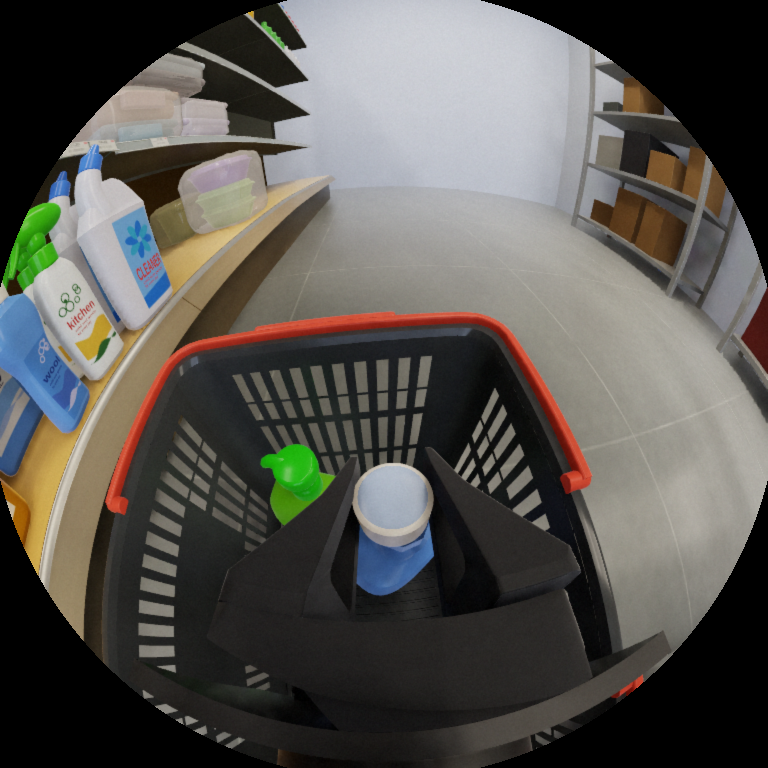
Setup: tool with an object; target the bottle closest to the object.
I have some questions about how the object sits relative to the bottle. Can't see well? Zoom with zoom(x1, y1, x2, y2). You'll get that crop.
zoom(330, 460, 450, 580)
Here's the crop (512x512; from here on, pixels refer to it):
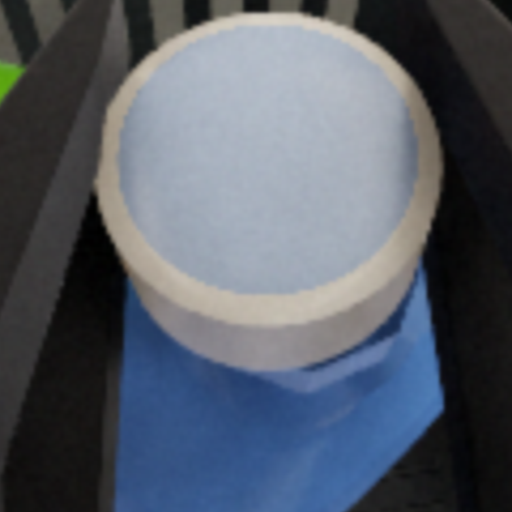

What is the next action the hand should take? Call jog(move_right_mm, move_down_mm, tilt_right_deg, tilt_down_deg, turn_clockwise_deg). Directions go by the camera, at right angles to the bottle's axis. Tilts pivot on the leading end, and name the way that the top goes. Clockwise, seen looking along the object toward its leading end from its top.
jog(3.6, 2.1, 1, 3, 0)
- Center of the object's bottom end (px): (271, 231)
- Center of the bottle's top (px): (308, 257)
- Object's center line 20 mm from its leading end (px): (267, 160)
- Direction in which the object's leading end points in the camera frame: [0.05, 0.71, 0.70]

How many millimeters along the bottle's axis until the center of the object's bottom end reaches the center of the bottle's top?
Can't tell exactly from nearly end-on: probably 0 to 12 mm. A side view would settle it.
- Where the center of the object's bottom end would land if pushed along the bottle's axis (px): (271, 239)
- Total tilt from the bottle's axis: 3 deg
